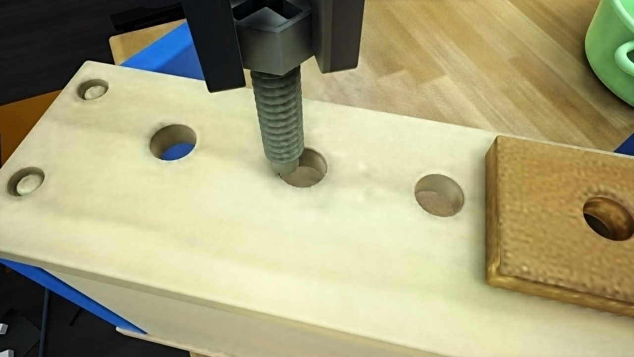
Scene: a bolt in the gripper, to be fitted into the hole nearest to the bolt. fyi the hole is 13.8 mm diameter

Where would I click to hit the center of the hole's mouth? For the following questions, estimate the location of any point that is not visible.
(302,166)
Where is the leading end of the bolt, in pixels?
(286,165)
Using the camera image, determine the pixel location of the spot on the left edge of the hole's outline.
(278,167)
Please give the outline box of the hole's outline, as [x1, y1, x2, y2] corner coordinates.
[278, 147, 326, 186]
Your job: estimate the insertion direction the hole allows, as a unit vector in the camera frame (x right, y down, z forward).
[-0.01, 0.54, 0.84]
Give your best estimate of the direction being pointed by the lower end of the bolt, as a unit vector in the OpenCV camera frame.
[0.00, 0.57, 0.82]
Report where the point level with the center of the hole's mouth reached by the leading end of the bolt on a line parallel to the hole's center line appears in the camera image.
(286,168)
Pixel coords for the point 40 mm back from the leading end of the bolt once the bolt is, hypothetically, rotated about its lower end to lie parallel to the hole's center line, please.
(276,54)
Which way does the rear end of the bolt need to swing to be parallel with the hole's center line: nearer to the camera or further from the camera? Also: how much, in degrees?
Nearer, 2°
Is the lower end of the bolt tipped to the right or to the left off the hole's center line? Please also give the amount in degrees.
Right, 1°
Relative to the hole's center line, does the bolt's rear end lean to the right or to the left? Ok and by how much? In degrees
Left, 1°
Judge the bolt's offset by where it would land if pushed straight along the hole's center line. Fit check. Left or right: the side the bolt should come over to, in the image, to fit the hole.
Right
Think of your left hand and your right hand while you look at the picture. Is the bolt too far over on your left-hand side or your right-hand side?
It's too far over on the left-hand side.
